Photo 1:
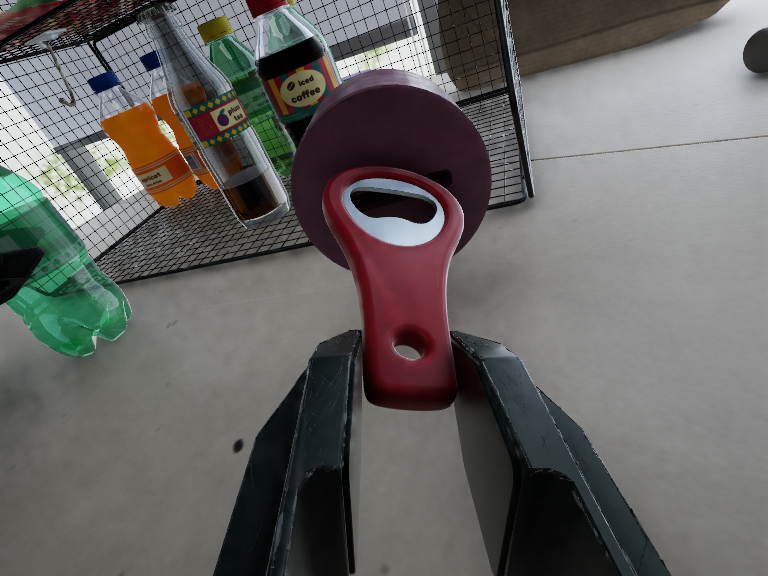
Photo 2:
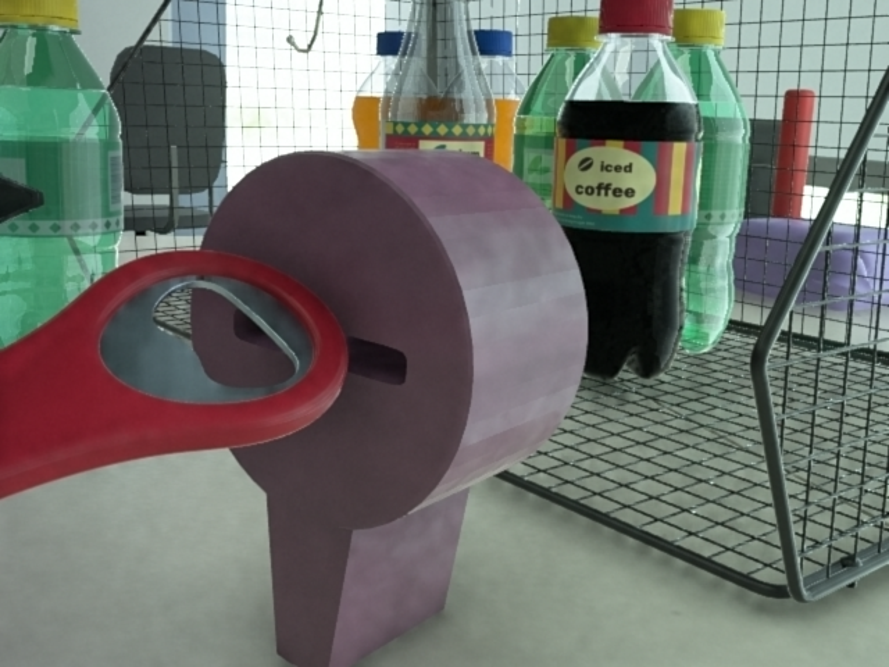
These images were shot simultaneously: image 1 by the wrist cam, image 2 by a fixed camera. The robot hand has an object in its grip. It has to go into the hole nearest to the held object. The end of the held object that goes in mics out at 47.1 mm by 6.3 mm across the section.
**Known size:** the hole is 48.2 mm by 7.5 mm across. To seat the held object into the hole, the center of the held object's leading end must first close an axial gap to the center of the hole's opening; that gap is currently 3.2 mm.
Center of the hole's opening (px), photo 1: [391, 194]
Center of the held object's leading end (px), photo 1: [390, 171]
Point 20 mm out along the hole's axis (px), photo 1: [393, 215]
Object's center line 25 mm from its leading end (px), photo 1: [394, 209]
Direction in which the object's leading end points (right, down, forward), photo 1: [-0.04, -0.69, 0.72]
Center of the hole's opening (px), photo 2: [314, 344]
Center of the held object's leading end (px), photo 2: [314, 301]
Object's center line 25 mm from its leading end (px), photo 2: [214, 341]
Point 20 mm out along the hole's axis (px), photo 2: [240, 360]
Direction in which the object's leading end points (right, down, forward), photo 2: [0.63, -0.31, 0.71]
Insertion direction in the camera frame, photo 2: [0.59, -0.15, 0.79]
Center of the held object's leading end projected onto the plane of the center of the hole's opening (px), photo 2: [325, 299]
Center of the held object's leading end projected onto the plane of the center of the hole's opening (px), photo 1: [390, 168]
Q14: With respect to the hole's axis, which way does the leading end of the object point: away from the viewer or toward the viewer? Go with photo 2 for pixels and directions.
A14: Toward
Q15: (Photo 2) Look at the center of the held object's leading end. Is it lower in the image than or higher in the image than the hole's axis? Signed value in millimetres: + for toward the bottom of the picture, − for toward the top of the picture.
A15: -8
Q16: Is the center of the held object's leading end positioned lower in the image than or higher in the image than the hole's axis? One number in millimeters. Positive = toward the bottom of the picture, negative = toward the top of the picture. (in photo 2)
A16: -8
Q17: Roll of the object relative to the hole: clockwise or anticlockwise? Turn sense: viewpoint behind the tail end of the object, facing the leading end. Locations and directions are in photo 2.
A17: Clockwise
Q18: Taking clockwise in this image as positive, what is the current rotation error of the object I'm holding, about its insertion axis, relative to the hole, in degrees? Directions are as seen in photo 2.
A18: +27°
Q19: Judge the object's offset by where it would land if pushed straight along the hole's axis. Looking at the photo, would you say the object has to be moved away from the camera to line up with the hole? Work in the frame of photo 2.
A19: Yes
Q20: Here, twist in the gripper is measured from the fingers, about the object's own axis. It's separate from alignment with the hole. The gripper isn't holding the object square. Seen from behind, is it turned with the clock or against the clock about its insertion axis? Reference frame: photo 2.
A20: It's turned with the clock.
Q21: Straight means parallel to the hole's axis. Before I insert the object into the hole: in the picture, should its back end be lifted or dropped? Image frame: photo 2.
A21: Lifted
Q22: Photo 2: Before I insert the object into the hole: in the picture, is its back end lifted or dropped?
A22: Dropped
